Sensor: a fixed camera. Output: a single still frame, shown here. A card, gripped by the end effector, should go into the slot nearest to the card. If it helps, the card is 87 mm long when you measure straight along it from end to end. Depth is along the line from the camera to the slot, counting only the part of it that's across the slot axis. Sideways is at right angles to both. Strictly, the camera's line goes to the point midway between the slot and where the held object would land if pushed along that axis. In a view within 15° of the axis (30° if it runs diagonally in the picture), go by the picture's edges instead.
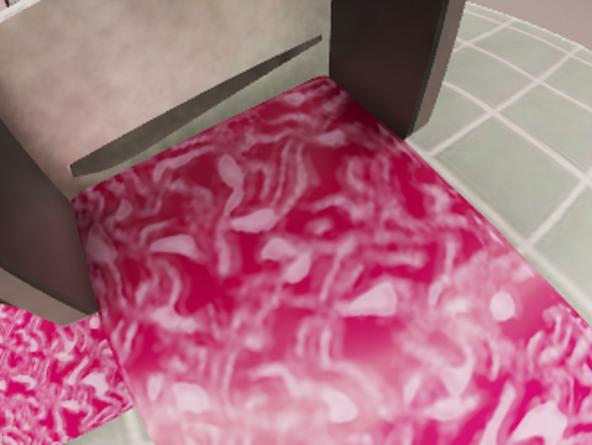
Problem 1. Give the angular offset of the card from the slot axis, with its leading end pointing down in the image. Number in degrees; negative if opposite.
-13
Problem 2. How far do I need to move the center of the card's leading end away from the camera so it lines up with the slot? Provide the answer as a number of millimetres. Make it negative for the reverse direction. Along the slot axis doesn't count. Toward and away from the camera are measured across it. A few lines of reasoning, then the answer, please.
Leading end at (201, 131), slot at (212, 100)
Gap along the axis ≈ 4.3 mm
Pushed straight in, it lands at (191, 122)
Its miss has a component of 2.7 px towards the camera
Scale that way ≈ 4.17 px/mm
Offset = 2.7 / 4.17 = 0.6 mm
=> 0.6
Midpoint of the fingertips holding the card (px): (232, 177)
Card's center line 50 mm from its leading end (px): (376, 375)
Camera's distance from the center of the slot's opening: 7.0 cm
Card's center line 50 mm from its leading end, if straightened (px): (438, 316)
